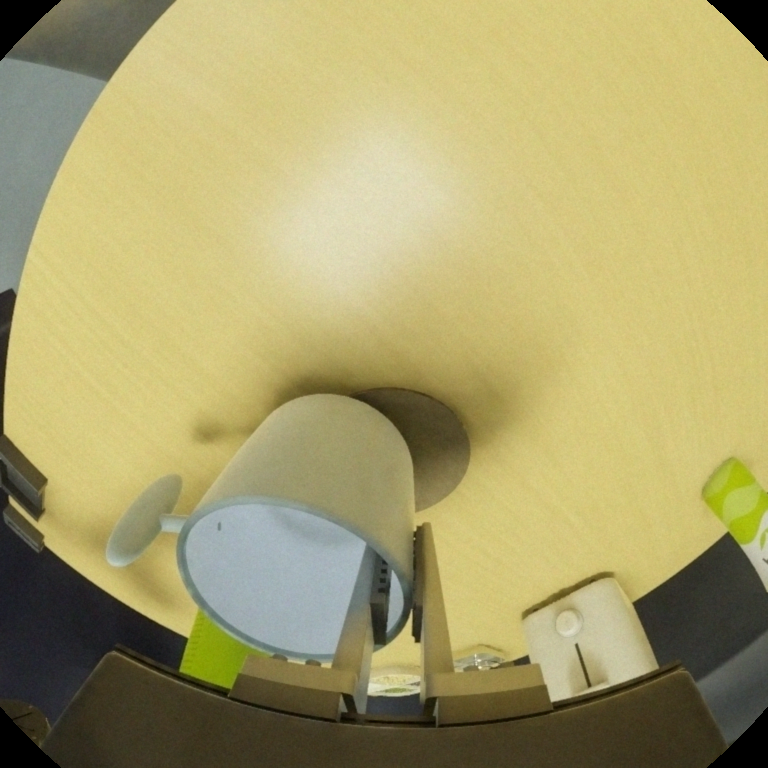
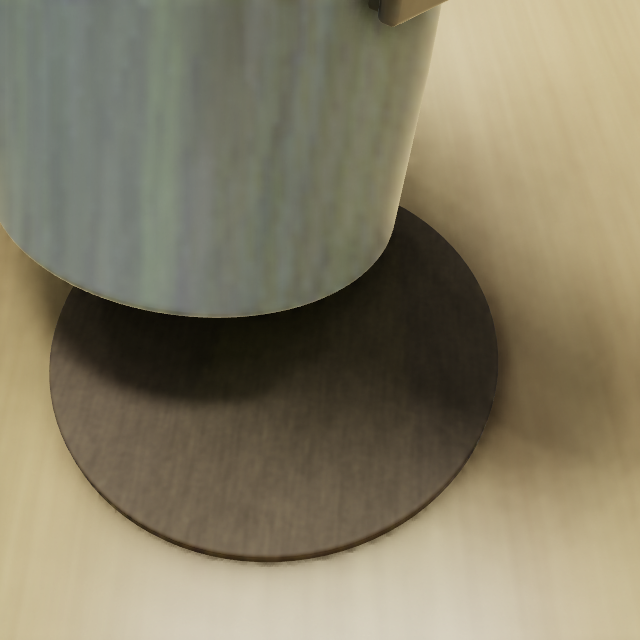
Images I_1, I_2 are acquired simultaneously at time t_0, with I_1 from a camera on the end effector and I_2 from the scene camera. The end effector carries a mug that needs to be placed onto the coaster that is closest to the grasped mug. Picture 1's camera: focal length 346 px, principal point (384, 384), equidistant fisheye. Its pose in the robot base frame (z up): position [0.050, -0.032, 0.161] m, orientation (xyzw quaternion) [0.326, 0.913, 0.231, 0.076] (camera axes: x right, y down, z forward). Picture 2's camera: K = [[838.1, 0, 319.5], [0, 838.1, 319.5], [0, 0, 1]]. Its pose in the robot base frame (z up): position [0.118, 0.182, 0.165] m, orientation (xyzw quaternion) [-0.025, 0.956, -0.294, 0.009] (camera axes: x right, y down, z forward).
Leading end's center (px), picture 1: (329, 473)
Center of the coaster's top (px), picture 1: (387, 463)
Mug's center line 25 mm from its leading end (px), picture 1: (321, 496)
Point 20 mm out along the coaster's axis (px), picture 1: (388, 487)
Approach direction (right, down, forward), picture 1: [-0.01, -0.47, 0.88]
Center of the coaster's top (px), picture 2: (274, 337)
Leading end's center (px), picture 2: (200, 186)
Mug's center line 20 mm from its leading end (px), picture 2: (206, 108)
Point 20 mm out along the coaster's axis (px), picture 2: (270, 285)
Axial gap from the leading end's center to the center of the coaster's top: 19.3 mm
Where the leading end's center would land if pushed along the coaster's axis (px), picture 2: (209, 240)
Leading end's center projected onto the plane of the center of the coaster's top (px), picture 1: (333, 451)
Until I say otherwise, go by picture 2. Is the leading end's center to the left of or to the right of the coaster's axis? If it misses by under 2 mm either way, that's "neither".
Left
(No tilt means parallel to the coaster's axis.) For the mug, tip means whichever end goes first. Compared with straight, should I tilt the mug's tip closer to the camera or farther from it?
Farther from the camera.
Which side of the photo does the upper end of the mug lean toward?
The right.
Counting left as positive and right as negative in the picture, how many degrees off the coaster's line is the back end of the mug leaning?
-12°
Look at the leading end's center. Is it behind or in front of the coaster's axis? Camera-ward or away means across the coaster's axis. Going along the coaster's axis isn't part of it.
Behind
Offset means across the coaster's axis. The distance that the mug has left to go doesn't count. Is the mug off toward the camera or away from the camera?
away from the camera
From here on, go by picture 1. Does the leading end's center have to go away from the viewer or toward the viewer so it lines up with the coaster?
Away
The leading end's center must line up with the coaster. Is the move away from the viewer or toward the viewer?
Away
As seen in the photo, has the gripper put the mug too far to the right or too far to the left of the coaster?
It has put it too far to the left.
